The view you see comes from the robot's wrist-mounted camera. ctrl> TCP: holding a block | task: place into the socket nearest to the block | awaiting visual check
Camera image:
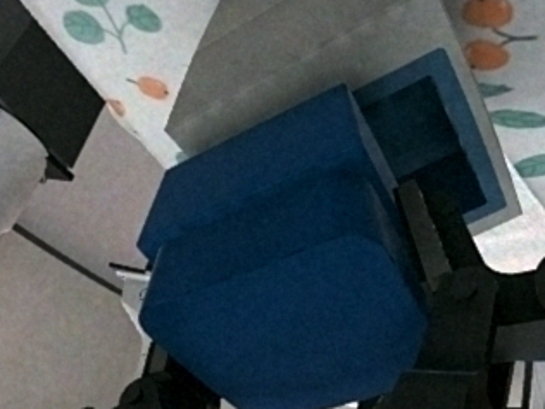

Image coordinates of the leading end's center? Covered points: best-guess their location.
(298, 202)
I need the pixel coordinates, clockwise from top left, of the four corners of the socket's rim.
(253, 161), (431, 73), (487, 203), (341, 265)
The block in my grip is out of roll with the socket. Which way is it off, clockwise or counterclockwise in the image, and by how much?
Clockwise, by 3°.
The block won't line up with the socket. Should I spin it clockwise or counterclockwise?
Spin it 3° counterclockwise.
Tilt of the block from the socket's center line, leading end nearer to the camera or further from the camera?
Further
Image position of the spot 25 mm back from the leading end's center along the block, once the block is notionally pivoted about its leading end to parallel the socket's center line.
(299, 262)
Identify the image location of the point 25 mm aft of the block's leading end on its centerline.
(299, 255)
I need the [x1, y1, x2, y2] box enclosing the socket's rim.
[253, 73, 487, 265]
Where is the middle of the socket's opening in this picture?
(381, 185)
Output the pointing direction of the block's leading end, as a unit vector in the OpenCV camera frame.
[0.00, -0.46, 0.89]
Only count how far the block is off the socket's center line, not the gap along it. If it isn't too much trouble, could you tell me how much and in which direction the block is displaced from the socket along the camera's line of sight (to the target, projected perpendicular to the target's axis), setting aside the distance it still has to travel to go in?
7 mm toward the camera
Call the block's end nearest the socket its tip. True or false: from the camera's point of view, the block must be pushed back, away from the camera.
True
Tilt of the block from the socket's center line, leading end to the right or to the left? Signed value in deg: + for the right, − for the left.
-1
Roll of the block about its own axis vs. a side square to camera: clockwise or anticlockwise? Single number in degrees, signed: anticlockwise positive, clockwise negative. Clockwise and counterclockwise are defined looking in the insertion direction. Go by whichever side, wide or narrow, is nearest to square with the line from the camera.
27
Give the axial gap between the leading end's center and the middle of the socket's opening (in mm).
11
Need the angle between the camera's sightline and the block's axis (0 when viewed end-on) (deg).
37
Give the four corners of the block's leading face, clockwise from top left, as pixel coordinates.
(164, 169), (344, 79), (420, 230), (263, 291)
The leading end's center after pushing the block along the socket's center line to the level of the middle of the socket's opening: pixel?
(297, 181)
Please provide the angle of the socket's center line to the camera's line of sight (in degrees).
43
